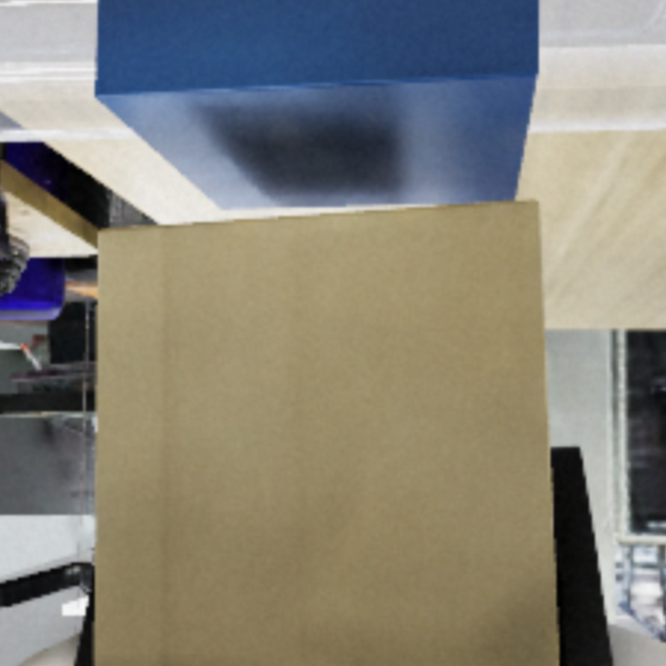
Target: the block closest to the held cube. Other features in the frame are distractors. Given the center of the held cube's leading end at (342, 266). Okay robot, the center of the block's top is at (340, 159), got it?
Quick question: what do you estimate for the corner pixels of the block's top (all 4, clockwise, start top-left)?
(89, 97), (541, 73), (517, 203), (219, 211)
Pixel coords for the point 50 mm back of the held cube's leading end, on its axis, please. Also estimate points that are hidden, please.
(349, 626)
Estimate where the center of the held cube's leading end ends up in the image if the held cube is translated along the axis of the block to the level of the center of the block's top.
(344, 156)
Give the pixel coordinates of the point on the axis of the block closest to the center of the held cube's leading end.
(338, 268)
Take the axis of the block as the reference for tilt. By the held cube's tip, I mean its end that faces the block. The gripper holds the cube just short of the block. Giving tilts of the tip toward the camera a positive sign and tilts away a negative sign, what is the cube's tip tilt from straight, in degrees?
-3°
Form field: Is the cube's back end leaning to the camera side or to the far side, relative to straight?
The back end leans 3° to the camera side.
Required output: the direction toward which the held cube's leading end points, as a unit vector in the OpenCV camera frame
[-0.02, -1.00, 0.10]
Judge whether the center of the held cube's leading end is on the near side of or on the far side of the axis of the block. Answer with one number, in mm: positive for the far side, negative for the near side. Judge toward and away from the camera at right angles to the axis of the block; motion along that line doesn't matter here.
-1.4
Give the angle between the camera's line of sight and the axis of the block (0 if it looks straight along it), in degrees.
72 degrees
